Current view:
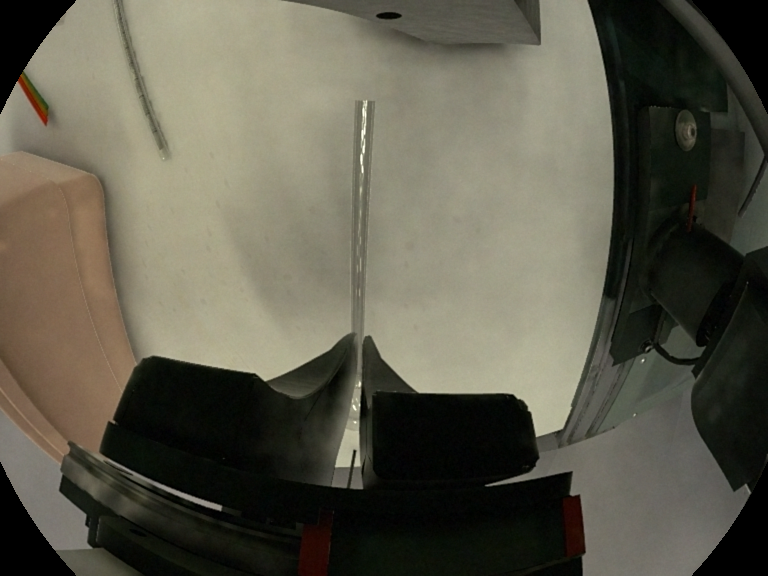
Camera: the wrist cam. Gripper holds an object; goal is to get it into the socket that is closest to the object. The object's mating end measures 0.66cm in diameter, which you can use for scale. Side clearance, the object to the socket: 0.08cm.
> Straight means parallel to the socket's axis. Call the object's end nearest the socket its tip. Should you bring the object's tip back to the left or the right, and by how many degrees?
The left, 4.9°
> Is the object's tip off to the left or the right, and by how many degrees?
The right, 4.9°
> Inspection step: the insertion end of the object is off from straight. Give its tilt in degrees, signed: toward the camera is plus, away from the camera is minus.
3.2°
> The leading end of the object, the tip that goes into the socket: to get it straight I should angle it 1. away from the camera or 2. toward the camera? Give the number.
1
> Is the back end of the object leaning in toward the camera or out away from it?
away
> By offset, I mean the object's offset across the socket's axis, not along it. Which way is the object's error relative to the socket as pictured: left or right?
Left
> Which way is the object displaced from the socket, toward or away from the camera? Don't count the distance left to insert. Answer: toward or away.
toward
